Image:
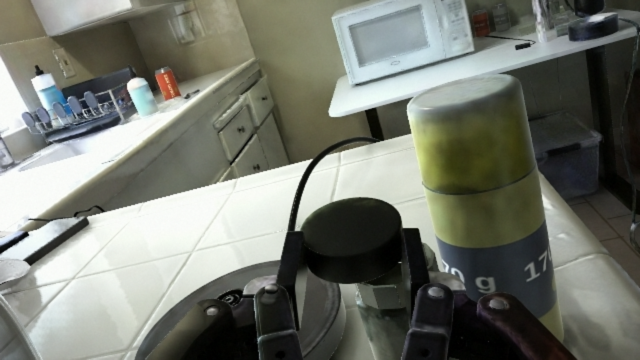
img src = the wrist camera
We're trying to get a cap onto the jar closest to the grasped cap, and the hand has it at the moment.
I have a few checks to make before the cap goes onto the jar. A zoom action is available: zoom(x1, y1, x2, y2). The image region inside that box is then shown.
zoom(280, 140, 500, 360)
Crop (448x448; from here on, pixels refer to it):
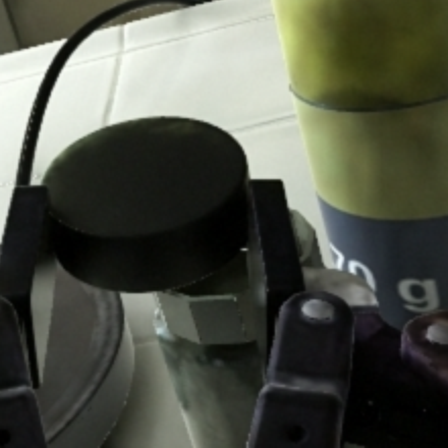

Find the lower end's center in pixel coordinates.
[152, 225]

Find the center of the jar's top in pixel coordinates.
[229, 248]

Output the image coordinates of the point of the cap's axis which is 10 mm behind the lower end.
[144, 188]

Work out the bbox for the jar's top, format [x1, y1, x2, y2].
[146, 203, 314, 300]

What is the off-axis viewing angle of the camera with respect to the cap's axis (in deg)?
53°

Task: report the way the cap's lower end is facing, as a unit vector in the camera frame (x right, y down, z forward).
[0.21, 0.85, 0.47]

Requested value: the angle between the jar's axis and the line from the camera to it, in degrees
59°

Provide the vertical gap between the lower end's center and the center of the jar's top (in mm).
13.0 mm

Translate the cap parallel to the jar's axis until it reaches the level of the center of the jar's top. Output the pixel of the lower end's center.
[168, 276]

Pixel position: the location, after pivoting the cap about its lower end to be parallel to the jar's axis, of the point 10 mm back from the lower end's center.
[139, 185]

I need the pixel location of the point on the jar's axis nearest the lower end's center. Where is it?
[214, 198]

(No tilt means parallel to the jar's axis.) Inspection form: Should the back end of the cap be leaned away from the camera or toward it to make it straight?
The back end should be leaned 9° away from the camera.

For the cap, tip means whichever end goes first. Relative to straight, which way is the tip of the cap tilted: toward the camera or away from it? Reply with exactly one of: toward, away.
away

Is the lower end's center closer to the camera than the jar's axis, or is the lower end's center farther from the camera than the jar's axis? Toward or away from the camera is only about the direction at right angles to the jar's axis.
Closer

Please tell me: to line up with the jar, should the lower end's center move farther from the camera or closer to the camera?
Farther

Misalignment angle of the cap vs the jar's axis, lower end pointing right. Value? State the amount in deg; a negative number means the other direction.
-4

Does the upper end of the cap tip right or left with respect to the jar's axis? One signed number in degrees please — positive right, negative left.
4

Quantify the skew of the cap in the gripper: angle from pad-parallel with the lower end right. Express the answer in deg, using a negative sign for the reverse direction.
8

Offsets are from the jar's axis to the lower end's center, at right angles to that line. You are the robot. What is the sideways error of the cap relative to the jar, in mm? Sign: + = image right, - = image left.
-14.5 mm
